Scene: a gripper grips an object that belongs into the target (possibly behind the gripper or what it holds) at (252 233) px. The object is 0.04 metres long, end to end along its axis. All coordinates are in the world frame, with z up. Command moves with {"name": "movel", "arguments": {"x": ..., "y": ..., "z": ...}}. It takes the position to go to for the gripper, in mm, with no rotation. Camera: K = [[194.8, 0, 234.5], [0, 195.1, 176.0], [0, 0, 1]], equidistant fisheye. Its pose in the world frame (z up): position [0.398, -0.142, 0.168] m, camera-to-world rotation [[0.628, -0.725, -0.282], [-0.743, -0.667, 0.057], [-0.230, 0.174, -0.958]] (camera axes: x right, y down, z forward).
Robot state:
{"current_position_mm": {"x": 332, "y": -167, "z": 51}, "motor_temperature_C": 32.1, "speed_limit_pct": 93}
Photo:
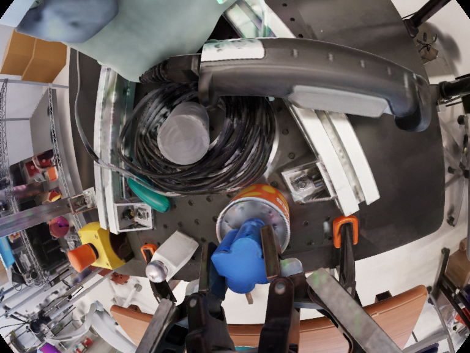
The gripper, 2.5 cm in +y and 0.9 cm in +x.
{"name": "movel", "arguments": {"x": 341, "y": -142, "z": 51}}
